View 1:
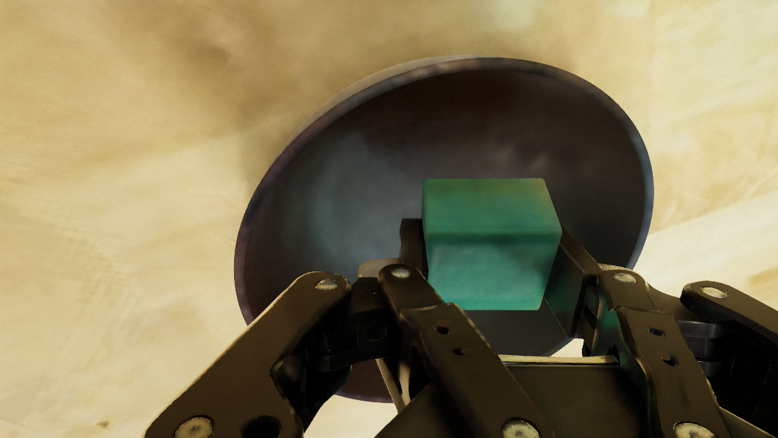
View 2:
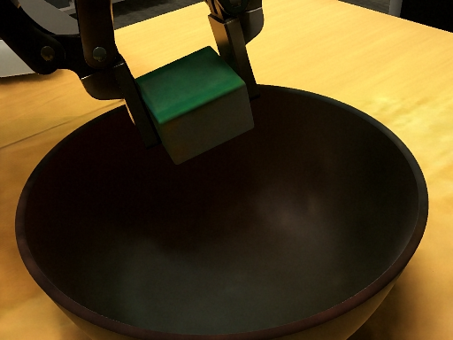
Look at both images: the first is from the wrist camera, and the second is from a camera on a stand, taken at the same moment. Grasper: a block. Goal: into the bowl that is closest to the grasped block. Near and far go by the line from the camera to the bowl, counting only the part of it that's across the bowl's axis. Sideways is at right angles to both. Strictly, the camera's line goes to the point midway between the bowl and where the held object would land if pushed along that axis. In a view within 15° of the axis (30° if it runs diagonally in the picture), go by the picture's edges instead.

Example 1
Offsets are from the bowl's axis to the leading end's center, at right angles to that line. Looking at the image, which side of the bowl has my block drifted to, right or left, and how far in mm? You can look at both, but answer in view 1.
Right, 16 mm
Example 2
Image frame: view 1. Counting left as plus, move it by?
16 mm
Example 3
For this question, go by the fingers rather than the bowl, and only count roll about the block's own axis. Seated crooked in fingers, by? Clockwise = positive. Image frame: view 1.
-2°
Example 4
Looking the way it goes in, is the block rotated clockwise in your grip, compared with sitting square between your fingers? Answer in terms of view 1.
No
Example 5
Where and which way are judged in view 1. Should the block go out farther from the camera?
Yes
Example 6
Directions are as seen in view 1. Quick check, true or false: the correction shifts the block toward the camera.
False
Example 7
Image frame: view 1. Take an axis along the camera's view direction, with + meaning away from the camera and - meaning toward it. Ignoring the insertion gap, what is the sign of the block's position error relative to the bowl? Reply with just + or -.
-
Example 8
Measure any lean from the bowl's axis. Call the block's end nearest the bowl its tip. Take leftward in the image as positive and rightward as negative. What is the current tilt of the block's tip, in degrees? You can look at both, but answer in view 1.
-13°
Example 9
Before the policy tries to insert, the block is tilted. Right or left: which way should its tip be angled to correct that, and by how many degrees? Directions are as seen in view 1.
Left, 13 degrees
